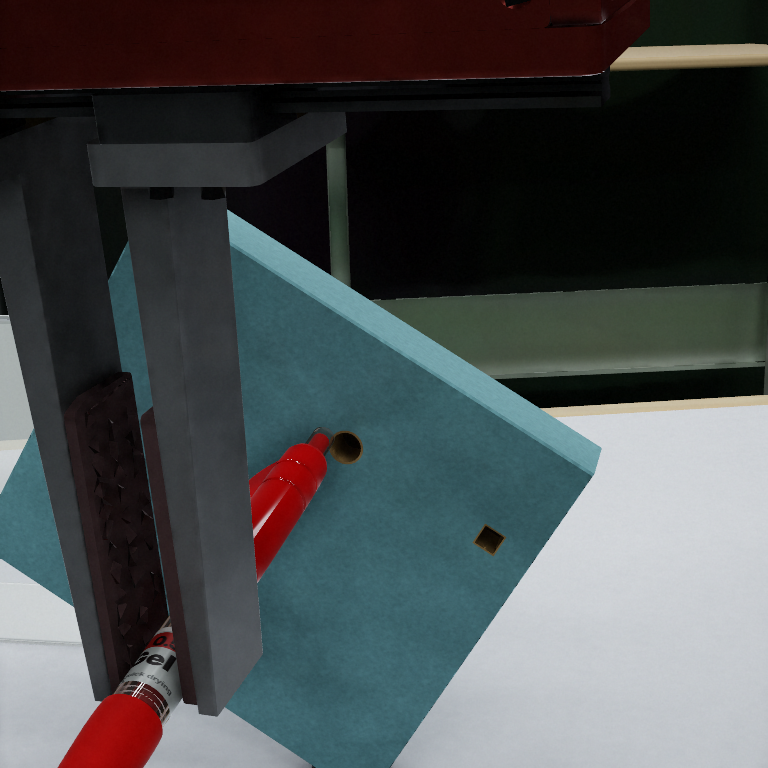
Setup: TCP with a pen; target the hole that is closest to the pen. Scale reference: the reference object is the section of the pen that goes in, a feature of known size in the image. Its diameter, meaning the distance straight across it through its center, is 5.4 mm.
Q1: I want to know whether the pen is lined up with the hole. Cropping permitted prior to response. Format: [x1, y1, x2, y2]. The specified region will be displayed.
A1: [260, 370, 390, 500]
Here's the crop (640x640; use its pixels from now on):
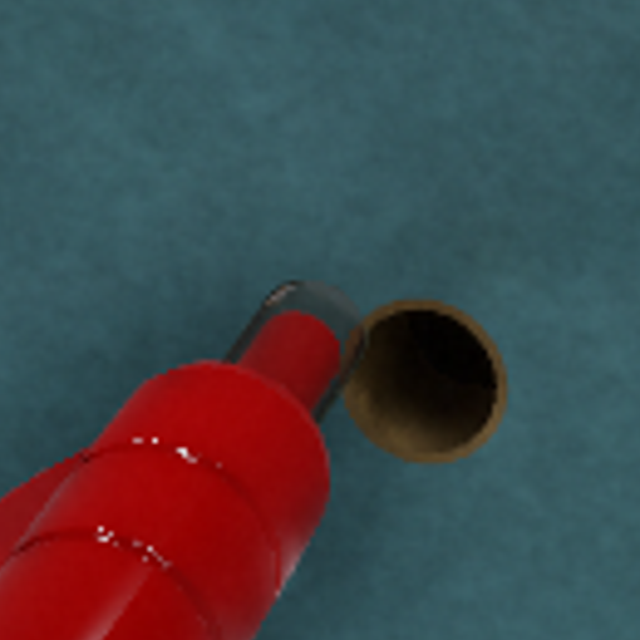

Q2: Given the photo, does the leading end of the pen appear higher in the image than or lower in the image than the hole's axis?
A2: higher

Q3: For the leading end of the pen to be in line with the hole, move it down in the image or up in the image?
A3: down

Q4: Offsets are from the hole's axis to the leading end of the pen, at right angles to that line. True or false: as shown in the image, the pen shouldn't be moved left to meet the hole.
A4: True

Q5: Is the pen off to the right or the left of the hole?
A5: It's off to the left.

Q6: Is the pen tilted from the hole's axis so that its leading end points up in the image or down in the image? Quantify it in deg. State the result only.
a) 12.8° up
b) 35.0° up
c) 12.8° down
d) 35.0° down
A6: a

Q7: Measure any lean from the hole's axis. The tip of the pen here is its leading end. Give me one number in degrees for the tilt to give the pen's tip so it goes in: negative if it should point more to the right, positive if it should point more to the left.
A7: +4.0°

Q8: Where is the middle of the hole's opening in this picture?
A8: (423, 381)

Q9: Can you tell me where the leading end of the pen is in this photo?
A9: (322, 316)

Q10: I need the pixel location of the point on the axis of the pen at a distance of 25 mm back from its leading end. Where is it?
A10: (127, 606)

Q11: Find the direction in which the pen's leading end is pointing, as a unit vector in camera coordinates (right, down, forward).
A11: [0.30, -0.47, 0.83]

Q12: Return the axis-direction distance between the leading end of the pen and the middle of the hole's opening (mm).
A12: 1.6 mm

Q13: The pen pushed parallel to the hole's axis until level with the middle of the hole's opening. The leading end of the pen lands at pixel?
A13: (332, 306)

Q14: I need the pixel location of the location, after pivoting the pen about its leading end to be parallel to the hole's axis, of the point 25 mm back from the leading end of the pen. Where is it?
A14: (159, 492)
